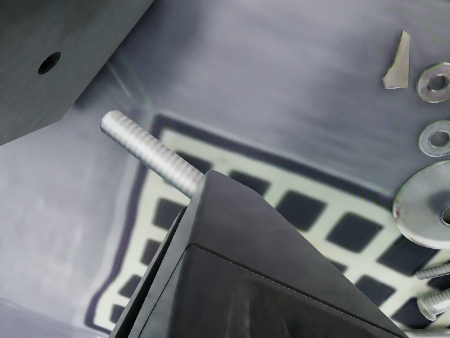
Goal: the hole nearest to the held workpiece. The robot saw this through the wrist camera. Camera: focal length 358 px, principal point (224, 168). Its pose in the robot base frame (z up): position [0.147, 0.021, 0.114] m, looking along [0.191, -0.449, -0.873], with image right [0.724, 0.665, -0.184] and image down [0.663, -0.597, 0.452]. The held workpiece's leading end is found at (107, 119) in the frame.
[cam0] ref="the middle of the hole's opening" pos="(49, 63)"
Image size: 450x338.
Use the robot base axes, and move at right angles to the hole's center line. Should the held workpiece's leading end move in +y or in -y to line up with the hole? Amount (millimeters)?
-y, 1.5 mm
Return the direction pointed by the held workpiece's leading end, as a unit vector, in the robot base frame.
[-0.96, -0.20, -0.17]
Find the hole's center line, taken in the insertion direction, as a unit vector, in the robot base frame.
[-1.00, 0.00, 0.00]
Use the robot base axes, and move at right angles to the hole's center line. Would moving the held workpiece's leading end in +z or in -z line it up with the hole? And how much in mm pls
-z, 3.7 mm
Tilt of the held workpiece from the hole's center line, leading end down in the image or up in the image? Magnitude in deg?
down, 4°
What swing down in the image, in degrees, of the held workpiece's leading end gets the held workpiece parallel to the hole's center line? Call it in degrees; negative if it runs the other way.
-4
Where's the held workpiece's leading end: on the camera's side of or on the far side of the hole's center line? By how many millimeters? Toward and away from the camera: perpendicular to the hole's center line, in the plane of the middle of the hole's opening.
camera's side, 3.9 mm
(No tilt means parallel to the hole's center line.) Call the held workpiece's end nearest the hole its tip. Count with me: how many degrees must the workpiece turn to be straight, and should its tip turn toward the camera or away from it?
15 degrees, toward the camera.
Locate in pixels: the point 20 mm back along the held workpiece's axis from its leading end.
(187, 179)
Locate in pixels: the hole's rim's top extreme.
(60, 52)
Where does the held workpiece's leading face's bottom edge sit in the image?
(98, 129)
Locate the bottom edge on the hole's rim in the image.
(38, 74)
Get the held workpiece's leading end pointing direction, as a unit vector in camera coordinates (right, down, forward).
[-0.80, -0.60, 0.06]
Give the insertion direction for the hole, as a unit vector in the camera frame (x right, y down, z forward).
[-0.72, -0.66, -0.19]
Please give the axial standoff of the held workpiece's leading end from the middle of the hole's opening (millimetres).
15.9 mm
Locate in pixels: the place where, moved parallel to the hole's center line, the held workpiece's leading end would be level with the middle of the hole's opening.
(41, 61)
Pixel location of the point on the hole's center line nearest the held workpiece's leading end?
(111, 117)
